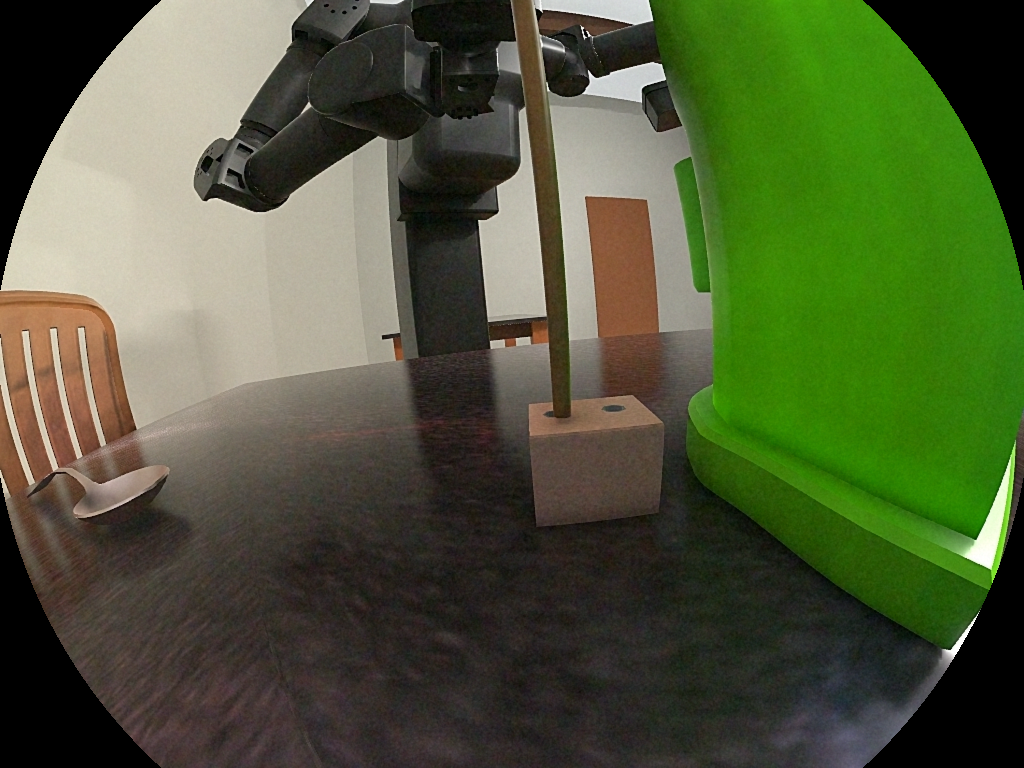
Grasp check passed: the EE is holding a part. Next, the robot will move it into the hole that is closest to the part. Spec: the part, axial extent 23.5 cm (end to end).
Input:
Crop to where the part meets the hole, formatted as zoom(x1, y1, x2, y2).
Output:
zoom(470, 300, 620, 450)
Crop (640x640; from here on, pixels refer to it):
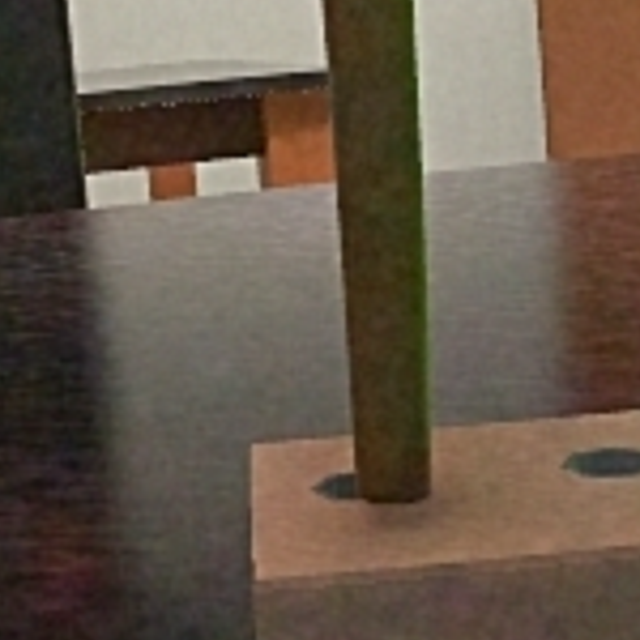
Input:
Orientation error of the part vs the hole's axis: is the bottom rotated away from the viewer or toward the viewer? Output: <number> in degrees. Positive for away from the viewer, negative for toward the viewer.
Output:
0
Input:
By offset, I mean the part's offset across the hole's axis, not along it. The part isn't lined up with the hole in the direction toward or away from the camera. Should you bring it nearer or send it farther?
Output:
Farther
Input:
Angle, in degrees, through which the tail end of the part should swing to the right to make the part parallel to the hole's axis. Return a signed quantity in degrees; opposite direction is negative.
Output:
-1
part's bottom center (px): [395, 493]
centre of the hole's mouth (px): [365, 485]
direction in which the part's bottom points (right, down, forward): [0.08, 0.97, 0.21]
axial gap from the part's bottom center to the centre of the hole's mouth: 0.9 mm
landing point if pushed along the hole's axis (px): [396, 507]
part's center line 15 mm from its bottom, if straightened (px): [378, 236]
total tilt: 1°
